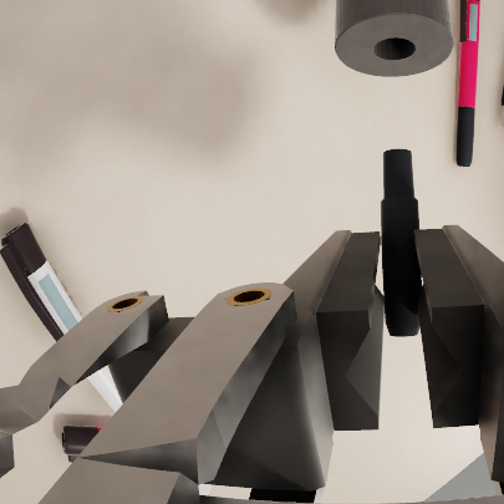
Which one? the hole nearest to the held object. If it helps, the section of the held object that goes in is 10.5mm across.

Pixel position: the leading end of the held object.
(397, 152)
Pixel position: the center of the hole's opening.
(394, 49)
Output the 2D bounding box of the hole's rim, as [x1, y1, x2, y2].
[373, 37, 415, 60]
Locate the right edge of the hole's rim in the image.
(415, 48)
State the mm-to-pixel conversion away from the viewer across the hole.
1.7
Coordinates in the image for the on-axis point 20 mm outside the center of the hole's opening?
(397, 105)
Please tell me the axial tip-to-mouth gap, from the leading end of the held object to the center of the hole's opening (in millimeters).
35
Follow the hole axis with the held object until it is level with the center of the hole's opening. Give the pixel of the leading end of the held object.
(392, 50)
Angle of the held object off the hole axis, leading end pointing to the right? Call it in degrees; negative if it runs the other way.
0
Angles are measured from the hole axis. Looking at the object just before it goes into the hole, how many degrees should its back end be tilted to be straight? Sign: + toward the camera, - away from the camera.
+2°
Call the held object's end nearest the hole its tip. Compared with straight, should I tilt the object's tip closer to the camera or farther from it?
Farther from the camera.
